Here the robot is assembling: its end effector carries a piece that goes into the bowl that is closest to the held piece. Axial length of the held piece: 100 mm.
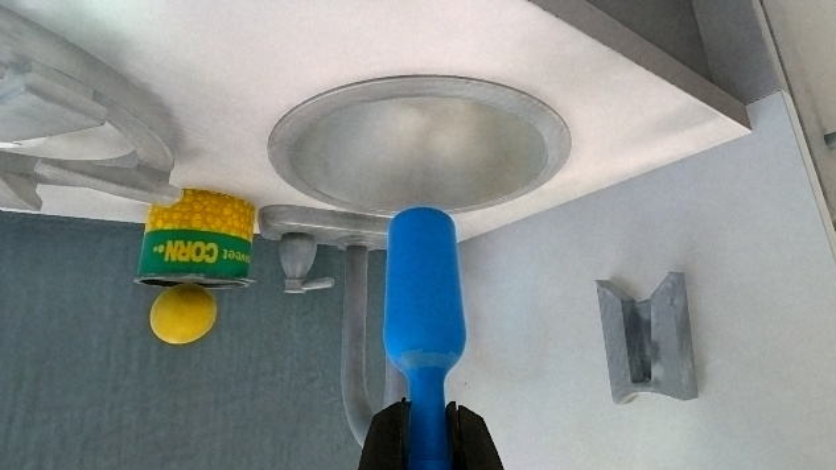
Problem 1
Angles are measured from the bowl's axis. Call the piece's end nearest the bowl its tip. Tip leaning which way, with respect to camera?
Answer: Away from the camera.

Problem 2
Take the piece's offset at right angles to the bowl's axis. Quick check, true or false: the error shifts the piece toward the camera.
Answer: True

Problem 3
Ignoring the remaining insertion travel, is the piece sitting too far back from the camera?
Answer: No.
